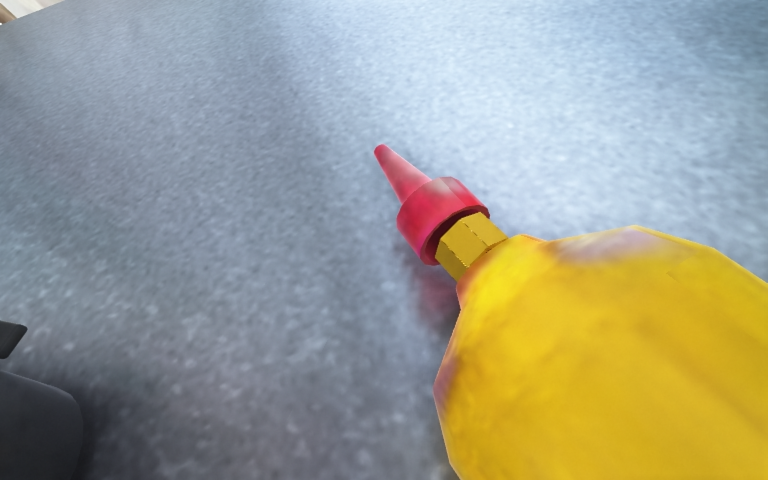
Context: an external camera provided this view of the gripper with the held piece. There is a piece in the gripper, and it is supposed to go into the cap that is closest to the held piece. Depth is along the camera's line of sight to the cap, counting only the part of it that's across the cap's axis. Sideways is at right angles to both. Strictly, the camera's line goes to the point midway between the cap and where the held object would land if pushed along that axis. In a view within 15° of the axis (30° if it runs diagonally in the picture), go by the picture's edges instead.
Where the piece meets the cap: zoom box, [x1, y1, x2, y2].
[360, 170, 660, 470]
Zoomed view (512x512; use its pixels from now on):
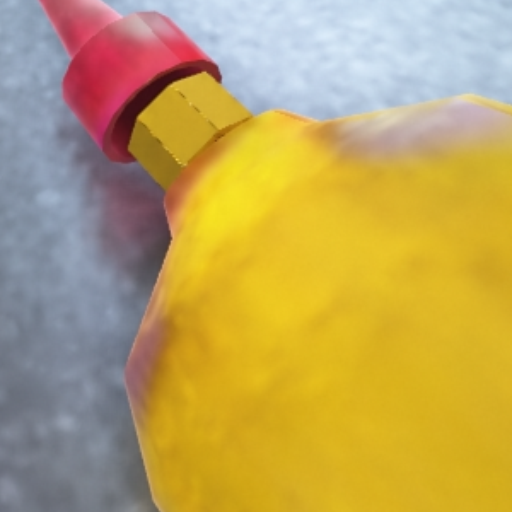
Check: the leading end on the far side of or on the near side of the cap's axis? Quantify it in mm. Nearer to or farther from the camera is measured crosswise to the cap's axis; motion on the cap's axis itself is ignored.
2.0 mm to the near side
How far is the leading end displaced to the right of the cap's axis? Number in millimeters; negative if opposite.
0.9
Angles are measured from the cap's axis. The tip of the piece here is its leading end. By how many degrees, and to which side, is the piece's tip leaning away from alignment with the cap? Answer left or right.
4 degrees, left
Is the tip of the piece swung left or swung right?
It's swung left.
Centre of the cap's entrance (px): (162, 113)
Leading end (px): (174, 117)
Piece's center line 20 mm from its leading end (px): (281, 225)
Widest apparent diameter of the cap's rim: 123 px
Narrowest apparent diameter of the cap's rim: 60 px
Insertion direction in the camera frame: [-0.46, -0.68, 0.57]
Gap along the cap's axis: 2.8 mm
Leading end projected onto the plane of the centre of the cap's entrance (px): (162, 103)
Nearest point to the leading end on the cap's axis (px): (173, 126)
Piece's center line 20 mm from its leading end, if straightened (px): (271, 233)
